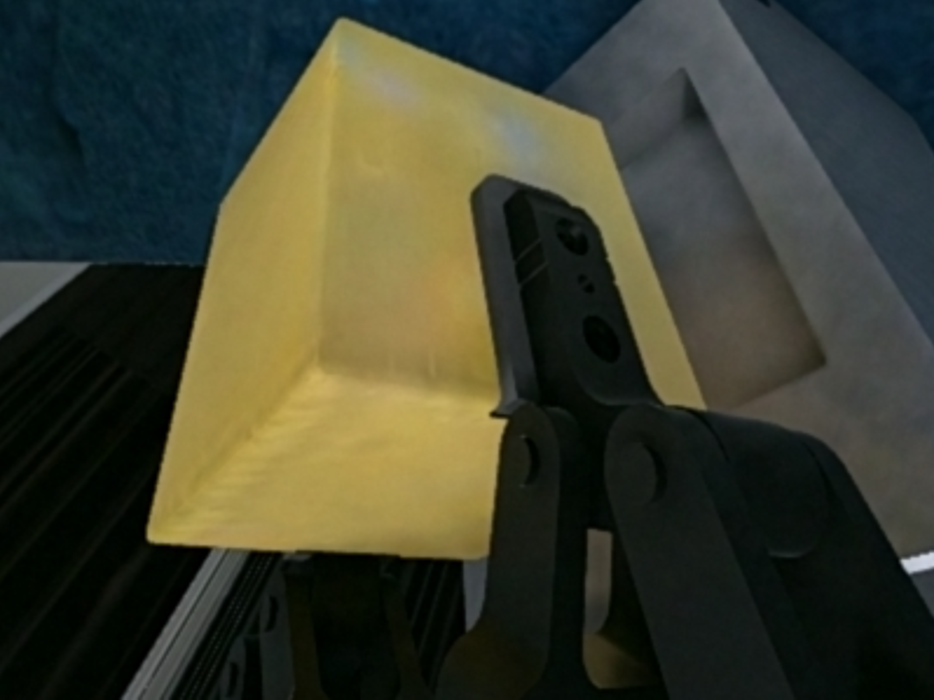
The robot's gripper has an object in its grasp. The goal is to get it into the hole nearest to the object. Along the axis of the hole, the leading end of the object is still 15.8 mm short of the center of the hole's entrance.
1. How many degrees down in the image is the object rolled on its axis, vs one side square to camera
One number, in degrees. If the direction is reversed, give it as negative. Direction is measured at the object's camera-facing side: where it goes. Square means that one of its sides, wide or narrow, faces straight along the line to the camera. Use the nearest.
-33
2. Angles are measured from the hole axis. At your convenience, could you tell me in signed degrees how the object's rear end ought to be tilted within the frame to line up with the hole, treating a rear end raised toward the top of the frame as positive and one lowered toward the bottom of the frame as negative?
+4°
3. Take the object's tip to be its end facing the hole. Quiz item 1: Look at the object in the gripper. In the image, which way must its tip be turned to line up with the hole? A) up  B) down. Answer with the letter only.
B
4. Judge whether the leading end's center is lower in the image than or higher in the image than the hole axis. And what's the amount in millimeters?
Lower, 18 mm
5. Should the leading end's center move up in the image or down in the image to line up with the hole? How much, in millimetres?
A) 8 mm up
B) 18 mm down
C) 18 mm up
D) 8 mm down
C
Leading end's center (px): [544, 326]
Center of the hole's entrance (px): [617, 266]
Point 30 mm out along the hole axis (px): [521, 228]
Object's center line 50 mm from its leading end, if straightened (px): [353, 263]
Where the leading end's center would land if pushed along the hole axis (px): [595, 343]
